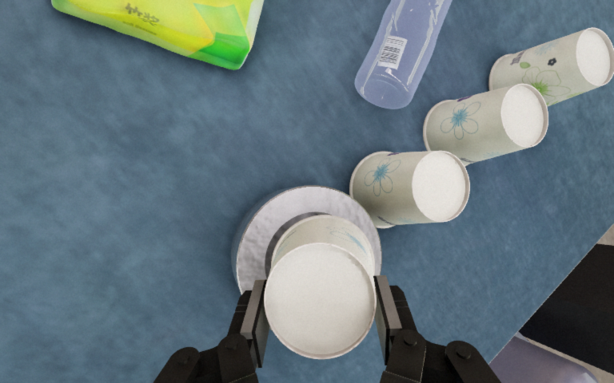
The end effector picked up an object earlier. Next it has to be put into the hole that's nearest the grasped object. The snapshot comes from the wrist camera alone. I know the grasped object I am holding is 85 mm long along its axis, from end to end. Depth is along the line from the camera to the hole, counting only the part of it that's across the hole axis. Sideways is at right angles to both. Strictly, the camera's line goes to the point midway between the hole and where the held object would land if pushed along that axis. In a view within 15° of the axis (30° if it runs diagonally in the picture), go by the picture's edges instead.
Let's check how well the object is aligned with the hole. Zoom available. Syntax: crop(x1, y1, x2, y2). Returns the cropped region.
crop(150, 103, 430, 383)
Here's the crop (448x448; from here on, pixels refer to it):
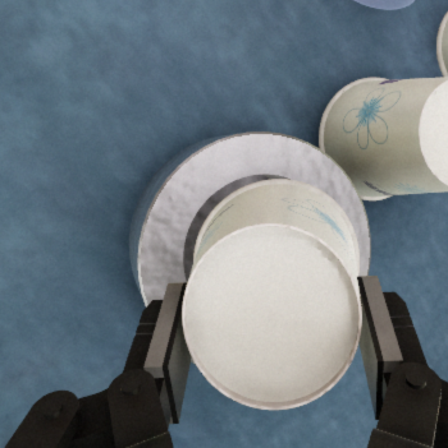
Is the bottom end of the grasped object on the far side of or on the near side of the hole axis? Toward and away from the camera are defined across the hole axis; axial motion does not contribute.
Far side
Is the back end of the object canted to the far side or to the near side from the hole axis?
Near side
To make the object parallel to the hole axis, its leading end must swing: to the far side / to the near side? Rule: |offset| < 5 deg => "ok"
Near side
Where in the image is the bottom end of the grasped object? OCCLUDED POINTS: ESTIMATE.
(278, 263)
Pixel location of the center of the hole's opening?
(262, 254)
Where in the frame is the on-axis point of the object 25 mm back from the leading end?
(277, 274)
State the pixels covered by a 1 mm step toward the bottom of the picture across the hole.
2.1
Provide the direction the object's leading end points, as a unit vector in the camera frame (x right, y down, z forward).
[0.06, 0.05, 1.00]
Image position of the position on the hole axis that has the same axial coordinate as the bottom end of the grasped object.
(275, 261)
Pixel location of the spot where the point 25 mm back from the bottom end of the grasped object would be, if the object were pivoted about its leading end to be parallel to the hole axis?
(299, 275)
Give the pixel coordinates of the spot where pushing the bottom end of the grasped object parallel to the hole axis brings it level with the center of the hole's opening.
(265, 256)
